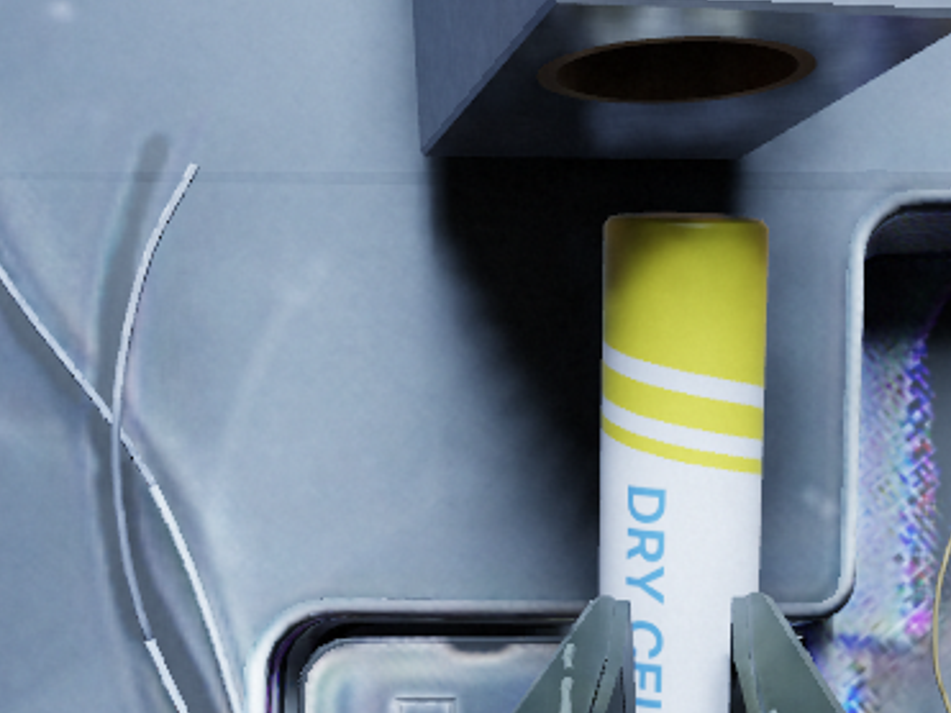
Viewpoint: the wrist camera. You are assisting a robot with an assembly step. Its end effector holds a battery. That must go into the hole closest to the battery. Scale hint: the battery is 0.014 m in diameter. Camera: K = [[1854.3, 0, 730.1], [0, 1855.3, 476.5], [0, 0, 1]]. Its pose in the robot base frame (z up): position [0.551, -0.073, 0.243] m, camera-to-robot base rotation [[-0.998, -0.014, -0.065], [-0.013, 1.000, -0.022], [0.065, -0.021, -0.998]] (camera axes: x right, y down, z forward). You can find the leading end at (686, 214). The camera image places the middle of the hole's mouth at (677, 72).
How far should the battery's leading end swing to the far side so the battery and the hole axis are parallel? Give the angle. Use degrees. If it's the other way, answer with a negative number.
+11

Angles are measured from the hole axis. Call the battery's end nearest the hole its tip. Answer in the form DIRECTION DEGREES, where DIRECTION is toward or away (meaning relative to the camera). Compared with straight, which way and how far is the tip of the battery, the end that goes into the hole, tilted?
toward 11

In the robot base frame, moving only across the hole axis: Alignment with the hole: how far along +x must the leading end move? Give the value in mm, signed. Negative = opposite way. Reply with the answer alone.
+0.6

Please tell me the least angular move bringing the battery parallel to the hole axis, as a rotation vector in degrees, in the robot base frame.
[11, 1, 4]

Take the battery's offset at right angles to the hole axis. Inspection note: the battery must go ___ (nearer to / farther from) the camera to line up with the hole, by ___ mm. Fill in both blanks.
Nearer to, 8.3 mm

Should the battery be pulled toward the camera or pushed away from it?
pulled

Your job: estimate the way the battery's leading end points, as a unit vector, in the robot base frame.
[0.00, -0.98, 0.19]

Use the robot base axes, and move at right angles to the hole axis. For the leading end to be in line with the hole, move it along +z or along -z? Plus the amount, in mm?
+z, 8.3 mm
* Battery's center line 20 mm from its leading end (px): (681, 447)
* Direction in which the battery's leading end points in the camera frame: [0.03, -0.99, -0.17]
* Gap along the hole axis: 10.1 mm
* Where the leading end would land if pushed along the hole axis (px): (680, 95)
